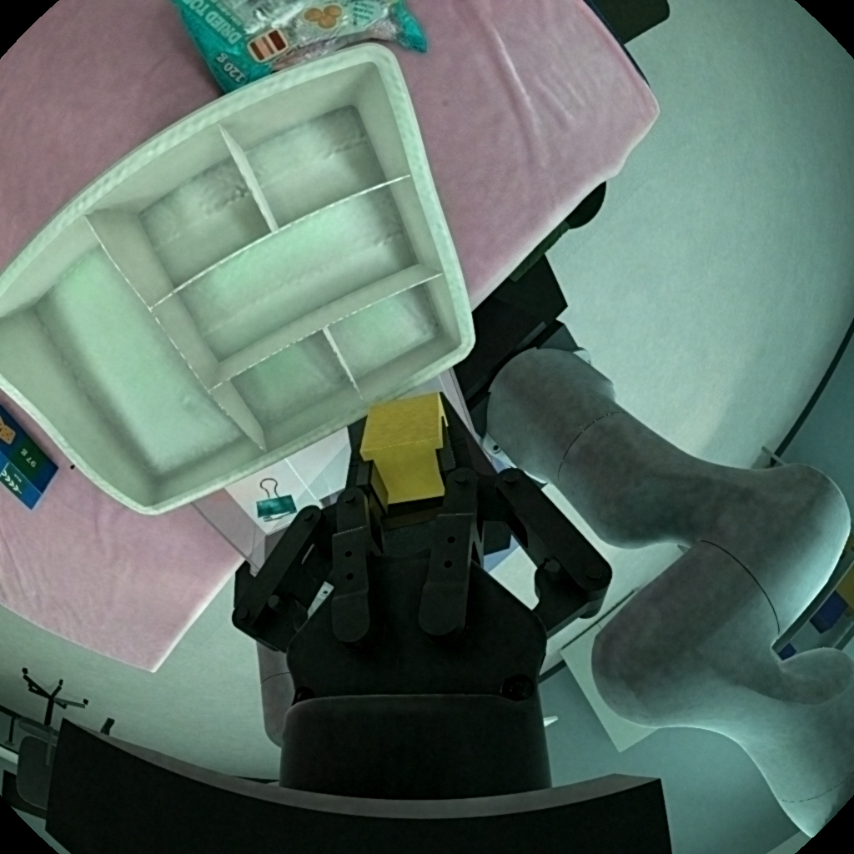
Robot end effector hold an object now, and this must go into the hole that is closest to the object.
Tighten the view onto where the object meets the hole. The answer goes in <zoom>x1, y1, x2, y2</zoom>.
<zoom>310, 400, 510, 600</zoom>
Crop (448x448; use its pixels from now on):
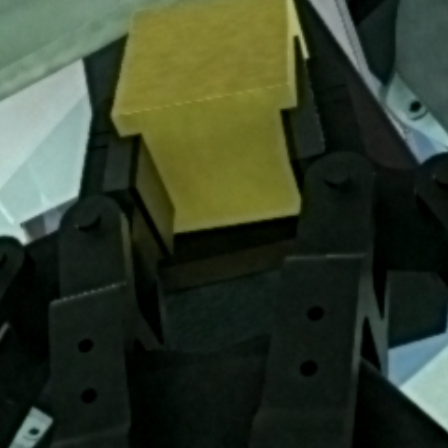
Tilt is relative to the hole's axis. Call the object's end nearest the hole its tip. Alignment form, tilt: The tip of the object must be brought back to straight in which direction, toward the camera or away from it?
The tip must be brought back 4° toward the camera.
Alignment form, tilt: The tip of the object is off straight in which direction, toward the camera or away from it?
The tip is off straight by 4° away from the camera.
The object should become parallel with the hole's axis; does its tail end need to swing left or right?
Right
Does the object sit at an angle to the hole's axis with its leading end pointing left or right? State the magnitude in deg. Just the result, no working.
Right, 11 degrees
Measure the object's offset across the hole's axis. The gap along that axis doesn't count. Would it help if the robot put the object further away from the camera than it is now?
Yes
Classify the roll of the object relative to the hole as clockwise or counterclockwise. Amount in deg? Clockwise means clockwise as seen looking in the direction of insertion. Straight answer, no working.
Clockwise, 17 degrees
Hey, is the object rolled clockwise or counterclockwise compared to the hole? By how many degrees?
Clockwise, 17 degrees
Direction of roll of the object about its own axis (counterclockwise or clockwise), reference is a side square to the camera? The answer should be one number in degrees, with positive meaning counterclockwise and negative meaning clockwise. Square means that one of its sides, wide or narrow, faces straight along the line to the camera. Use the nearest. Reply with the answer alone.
-15
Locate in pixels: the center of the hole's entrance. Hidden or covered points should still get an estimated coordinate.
(219, 199)
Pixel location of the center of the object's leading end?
(247, 164)
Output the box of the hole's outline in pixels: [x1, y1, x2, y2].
[132, 138, 318, 269]
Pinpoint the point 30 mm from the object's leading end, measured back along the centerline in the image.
(210, 63)
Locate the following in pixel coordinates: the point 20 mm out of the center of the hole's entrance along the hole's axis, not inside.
(211, 131)
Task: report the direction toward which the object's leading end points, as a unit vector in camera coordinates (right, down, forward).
[0.24, 0.77, 0.59]
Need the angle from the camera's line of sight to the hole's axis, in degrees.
49 degrees
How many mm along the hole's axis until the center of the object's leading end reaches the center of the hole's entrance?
11 mm
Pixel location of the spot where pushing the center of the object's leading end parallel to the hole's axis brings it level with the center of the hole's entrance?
(250, 200)
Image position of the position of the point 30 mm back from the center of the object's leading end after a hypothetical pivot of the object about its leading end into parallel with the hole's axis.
(237, 52)
